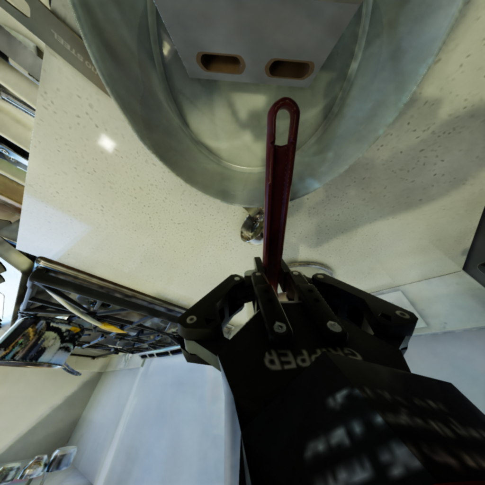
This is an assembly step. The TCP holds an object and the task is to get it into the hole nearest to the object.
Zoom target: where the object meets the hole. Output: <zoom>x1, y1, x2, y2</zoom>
<zoom>190, 40, 410, 260</zoom>
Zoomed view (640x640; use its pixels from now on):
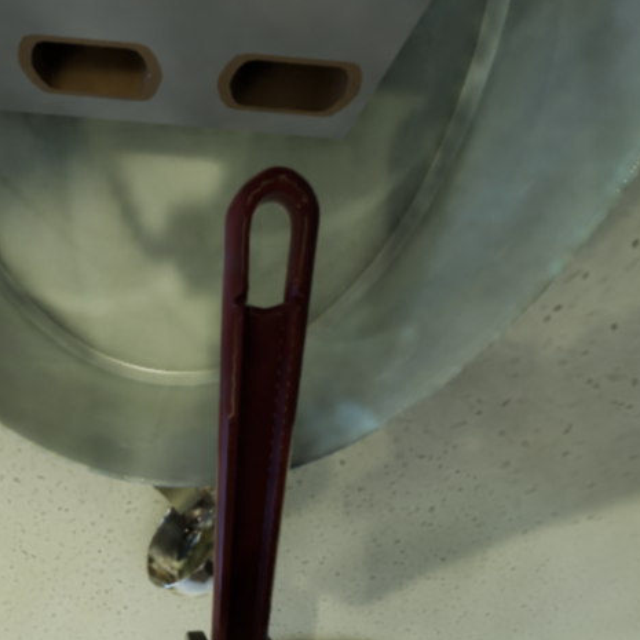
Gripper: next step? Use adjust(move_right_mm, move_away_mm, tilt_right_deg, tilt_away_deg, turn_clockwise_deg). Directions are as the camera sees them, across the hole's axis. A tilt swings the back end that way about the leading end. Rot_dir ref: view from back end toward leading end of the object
adjust(0.4, 0.0, -4, -9, 0)
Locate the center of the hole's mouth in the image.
(287, 87)
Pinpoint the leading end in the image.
(275, 167)
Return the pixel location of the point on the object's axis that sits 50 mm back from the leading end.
(255, 425)
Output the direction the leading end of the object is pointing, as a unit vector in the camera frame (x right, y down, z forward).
[-0.03, -0.89, -0.46]
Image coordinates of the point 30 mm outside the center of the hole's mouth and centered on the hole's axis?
(264, 269)
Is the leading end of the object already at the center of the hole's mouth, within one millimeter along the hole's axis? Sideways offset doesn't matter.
no
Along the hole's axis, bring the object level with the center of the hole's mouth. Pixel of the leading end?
(285, 87)
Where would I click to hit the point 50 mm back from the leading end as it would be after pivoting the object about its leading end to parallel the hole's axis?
(242, 426)
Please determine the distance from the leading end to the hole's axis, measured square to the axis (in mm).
0 mm
